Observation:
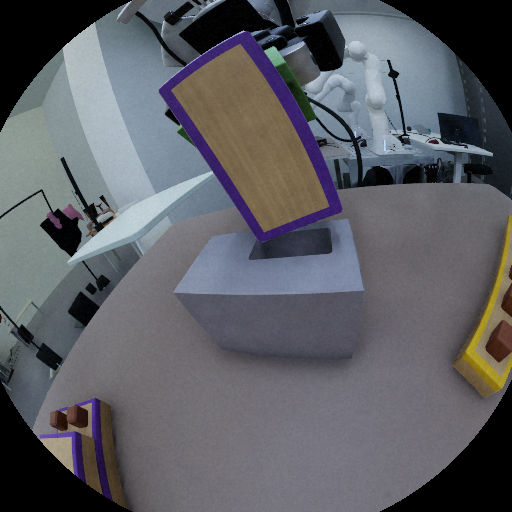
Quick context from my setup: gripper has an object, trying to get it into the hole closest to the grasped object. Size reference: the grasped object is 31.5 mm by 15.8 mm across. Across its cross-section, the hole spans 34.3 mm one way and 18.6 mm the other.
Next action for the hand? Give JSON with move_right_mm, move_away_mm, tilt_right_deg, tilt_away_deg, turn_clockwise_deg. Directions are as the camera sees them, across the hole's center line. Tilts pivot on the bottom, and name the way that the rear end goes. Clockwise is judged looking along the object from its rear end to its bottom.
{"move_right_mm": -5.4, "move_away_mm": 4.2, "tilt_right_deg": 12, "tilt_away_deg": 0, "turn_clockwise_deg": 8}

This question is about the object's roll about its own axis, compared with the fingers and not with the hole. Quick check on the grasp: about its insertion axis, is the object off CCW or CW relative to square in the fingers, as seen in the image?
CCW
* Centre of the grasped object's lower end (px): (299, 218)
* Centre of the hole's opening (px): (290, 243)
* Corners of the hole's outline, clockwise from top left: (258, 235), (330, 227), (332, 253), (247, 260)
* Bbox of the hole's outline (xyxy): [247, 227, 332, 260]
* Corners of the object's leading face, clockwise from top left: (263, 223), (333, 194), (344, 212), (259, 245)
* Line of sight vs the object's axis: 63°
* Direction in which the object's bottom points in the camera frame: [0.49, 0.71, 0.51]
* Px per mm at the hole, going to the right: 2.4
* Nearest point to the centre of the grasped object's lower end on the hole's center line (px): (283, 216)
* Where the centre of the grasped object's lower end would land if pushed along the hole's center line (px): (304, 245)
